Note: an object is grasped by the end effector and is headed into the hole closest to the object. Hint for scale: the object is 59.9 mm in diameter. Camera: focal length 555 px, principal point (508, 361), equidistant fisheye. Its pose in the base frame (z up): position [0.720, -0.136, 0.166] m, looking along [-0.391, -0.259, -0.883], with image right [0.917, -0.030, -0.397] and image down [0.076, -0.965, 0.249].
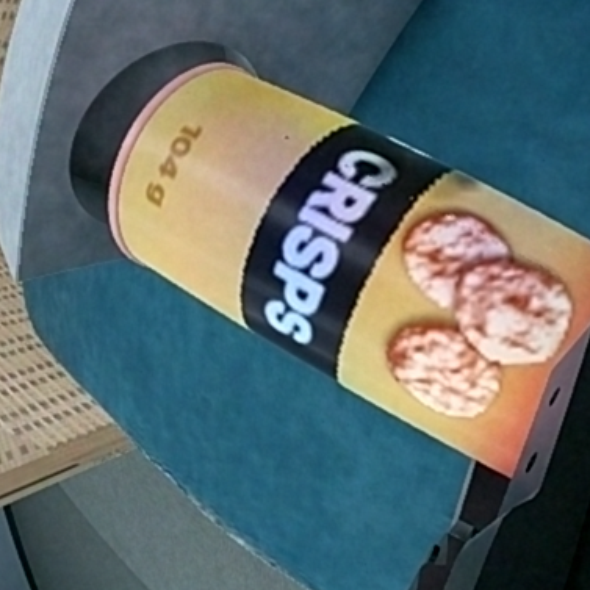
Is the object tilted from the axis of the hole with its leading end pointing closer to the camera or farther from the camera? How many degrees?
Closer, 4°
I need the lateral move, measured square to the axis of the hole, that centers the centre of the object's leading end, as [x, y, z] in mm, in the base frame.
[0.0, 0.0, 0.3]
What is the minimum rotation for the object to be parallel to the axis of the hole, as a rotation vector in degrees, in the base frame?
[-10, -11, -12]
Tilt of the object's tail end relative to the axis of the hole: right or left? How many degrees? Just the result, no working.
Right, 18°
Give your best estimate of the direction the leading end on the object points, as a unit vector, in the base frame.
[-0.83, 0.50, 0.25]
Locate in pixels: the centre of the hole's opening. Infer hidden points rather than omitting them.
(169, 140)
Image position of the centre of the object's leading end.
(189, 165)
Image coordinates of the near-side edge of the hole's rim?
(119, 71)
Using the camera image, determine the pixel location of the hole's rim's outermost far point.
(210, 193)
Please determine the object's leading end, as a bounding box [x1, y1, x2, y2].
[107, 62, 258, 263]
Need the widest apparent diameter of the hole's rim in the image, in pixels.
221 px
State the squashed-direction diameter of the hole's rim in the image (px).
150 px
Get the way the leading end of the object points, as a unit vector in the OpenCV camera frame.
[-0.88, -0.48, -0.03]
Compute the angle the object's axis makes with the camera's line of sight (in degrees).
53°
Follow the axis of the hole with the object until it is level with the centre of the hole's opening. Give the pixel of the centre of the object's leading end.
(170, 140)
